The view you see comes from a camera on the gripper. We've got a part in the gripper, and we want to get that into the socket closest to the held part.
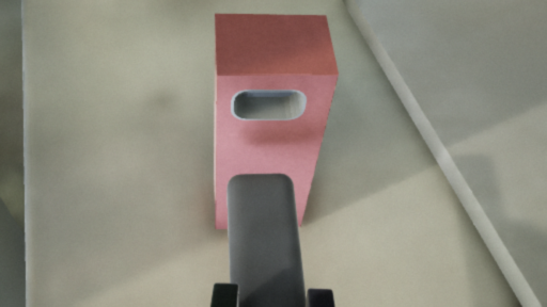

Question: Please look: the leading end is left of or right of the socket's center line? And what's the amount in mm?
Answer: Left, 5.7 mm

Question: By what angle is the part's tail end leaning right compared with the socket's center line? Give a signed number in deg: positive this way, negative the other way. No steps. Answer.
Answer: -1

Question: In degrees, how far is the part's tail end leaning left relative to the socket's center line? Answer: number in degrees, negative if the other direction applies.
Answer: 1

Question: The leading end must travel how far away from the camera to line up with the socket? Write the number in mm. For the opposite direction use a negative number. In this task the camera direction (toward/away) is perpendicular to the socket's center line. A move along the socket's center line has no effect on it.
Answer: -17.7

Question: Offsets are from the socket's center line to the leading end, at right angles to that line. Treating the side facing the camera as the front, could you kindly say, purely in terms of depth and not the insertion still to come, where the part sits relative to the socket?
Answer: Behind it

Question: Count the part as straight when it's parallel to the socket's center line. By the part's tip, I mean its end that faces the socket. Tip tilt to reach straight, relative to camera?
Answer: 4° away from the camera.

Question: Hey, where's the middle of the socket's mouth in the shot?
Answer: (268, 105)

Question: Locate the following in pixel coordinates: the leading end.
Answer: (259, 178)

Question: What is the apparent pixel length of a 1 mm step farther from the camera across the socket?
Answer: 1.9

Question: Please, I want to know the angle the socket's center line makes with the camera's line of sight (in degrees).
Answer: 48°

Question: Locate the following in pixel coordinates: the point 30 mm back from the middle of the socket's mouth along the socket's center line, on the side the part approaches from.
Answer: (275, 173)

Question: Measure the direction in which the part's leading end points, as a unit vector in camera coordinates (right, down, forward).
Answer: [-0.08, -0.84, 0.54]

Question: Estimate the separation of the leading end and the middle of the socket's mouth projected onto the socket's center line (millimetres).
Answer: 19.1 mm

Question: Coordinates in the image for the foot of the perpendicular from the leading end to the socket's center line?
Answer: (272, 147)

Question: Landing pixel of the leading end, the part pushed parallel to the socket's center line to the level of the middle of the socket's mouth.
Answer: (256, 137)

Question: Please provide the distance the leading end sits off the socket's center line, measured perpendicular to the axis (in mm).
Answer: 18.5 mm
